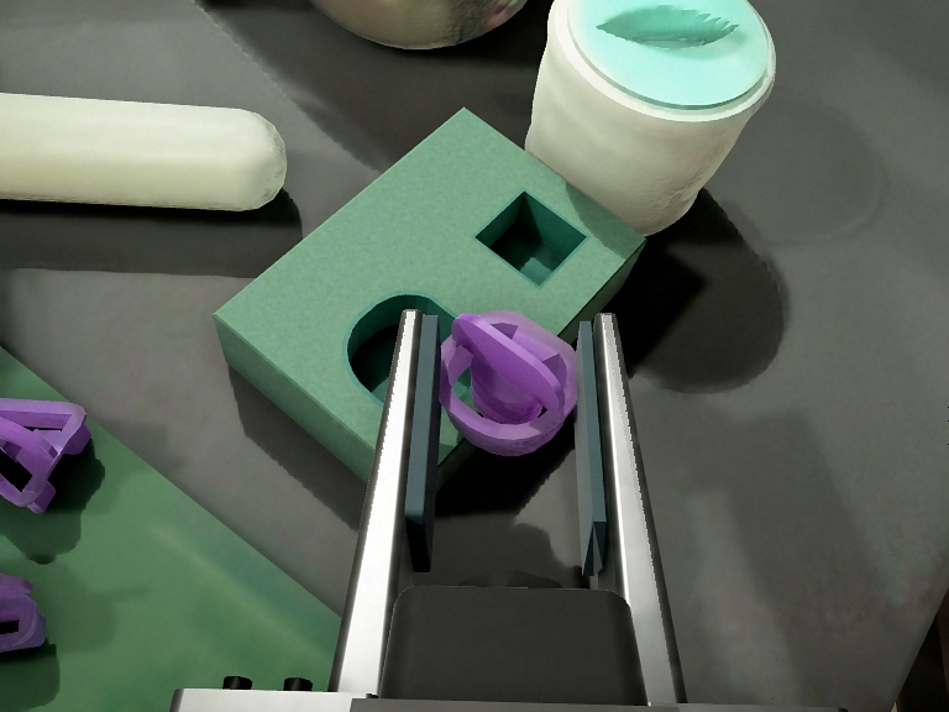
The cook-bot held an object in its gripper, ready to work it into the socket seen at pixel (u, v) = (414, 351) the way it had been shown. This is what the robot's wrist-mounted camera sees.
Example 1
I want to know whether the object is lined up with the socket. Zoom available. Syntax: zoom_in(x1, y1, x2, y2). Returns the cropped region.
zoom_in(180, 90, 740, 650)
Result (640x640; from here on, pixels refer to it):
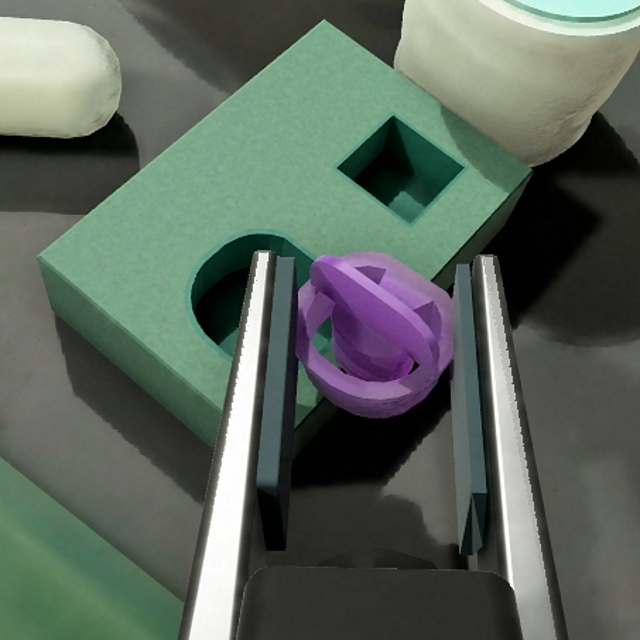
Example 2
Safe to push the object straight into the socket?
Not yet. Swing the object's tail end 9° right, pivoting on its lower end. Move the object 2.20 cm left and 1.14 cm farther from the camera. Then push it straight in.
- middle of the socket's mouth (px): [267, 298]
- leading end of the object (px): [372, 353]
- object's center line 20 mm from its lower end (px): [374, 296]
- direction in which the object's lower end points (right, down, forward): [0.02, 0.52, 0.86]
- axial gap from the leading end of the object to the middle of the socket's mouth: 1.18 cm
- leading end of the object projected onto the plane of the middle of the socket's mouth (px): [362, 378]
